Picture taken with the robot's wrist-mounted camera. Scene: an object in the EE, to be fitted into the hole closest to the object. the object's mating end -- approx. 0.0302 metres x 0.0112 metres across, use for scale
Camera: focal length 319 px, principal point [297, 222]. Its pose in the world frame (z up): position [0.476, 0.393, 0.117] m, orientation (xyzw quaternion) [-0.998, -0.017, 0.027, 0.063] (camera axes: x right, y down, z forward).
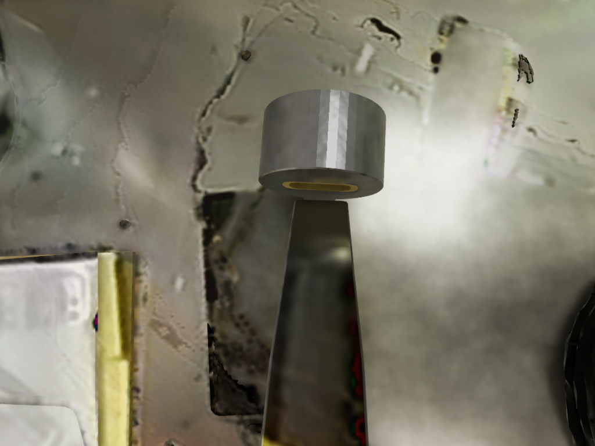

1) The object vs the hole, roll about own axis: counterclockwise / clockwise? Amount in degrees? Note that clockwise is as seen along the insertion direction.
0.0°
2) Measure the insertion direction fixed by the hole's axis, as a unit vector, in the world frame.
[0.03, 1.00, 0.00]
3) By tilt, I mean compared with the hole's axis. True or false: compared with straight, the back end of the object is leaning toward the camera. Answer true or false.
true
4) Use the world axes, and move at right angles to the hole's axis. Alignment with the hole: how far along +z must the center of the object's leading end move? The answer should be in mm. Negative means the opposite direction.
4.1
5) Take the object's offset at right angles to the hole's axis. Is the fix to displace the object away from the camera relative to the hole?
No
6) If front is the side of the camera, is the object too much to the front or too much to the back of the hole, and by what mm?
Too much to the back, 4.1 mm.
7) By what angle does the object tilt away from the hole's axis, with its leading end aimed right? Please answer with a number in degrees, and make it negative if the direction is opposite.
-1.8
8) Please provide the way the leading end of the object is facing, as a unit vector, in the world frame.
[0.00, 0.99, -0.15]
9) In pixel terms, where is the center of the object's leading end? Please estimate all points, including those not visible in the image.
[320, 203]
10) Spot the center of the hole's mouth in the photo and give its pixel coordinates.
[319, 186]
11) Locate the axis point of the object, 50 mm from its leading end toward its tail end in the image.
[318, 302]
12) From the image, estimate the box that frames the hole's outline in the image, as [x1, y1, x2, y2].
[288, 182, 351, 190]
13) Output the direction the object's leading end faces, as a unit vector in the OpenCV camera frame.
[0.05, -0.96, 0.27]
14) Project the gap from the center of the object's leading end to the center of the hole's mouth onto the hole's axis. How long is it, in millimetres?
7.9 mm
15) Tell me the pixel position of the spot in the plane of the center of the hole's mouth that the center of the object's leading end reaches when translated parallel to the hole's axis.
[321, 188]
